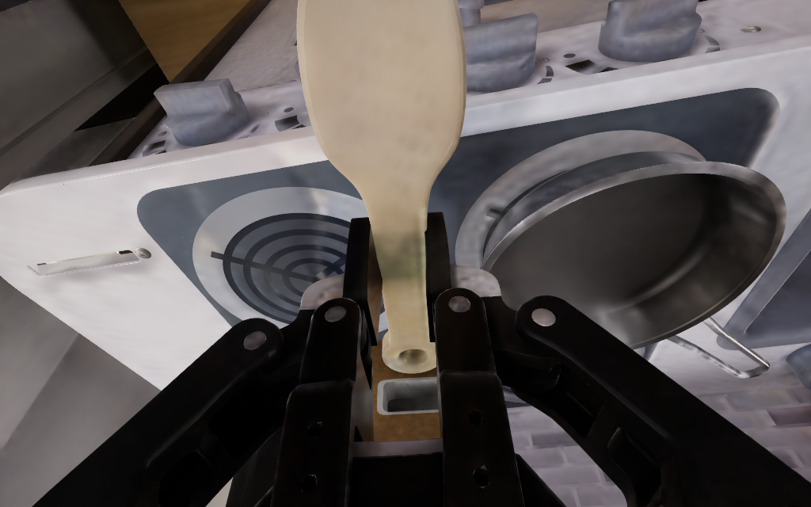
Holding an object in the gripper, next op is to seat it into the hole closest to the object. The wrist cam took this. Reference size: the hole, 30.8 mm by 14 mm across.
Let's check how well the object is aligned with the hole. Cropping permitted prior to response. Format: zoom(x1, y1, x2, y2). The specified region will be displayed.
zoom(270, 190, 580, 500)
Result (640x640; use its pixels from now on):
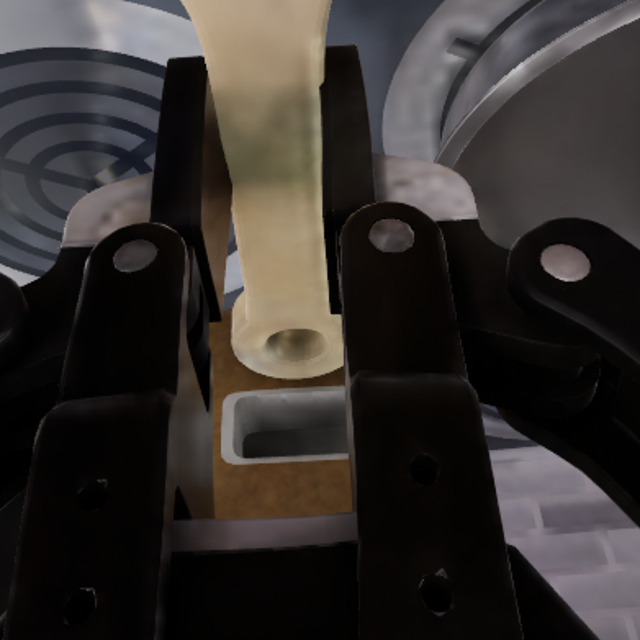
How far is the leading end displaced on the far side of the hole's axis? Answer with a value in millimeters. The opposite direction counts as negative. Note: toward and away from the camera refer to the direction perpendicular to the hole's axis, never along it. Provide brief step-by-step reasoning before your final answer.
Leading end at (298, 361), hole at (304, 423)
Gap along the axis ≈ 0.8 mm
Pushed straight in, it lands at (298, 363)
Its miss has a component of 59.8 px to the far side
Scale that way ≈ 4.26 px/mm
Offset = 59.8 / 4.26 = 14.0 mm
Answer: +14.0
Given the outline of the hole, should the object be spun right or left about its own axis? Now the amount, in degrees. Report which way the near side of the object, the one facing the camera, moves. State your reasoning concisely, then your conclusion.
Across its leading end, its midline runs from (271, 363) to (325, 359)
Matched to the hole, that would run from (271, 363) to (325, 360)
So it's rolled about 1° right
Answer: 1 degree left
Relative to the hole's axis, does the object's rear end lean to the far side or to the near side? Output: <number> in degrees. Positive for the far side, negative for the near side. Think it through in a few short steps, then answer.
If it were straight, the object would be seen about 28° from end-on
It's seen about 32° from end-on
Its rear end leans 32 - 28 = 4° to the far side, so its leading end points to the near side
Answer: +4
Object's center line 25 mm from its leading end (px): (292, 295)
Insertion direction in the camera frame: [0.07, 0.70, 0.71]
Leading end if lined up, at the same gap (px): (304, 421)
